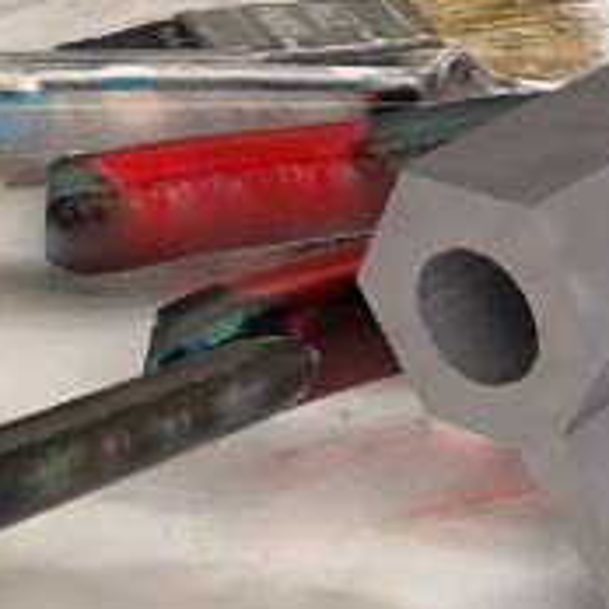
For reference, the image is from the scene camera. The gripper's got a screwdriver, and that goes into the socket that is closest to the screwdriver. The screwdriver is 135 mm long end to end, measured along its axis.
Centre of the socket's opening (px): (476, 318)
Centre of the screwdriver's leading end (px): (312, 357)
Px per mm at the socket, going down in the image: 12.6
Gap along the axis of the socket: 0.016 m

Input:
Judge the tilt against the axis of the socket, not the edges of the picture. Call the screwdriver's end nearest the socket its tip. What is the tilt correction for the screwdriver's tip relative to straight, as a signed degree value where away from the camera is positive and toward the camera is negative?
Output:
-9°

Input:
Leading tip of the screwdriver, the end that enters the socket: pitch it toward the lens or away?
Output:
Toward the lens
